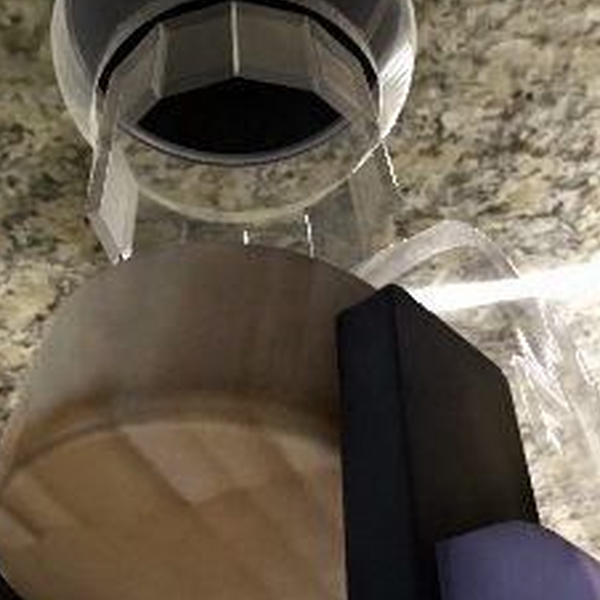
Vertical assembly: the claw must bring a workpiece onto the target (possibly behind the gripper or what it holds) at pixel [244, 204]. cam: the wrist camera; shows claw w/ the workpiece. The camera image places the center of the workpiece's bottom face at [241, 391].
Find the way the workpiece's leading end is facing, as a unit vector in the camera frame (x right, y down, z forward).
[0.06, -0.58, 0.81]

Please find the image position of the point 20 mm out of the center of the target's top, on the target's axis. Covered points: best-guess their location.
[248, 300]

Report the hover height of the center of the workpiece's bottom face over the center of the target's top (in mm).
23.1 mm

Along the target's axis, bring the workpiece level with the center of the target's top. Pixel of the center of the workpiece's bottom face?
[237, 272]

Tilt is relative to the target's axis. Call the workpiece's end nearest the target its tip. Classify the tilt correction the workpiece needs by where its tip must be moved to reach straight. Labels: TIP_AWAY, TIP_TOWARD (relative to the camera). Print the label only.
TIP_AWAY

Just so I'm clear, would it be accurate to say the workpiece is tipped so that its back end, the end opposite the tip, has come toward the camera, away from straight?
No

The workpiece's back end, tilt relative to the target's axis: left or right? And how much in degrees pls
left, 8°

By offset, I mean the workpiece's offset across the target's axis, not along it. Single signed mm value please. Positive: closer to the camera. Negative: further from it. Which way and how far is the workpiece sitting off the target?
-12.1
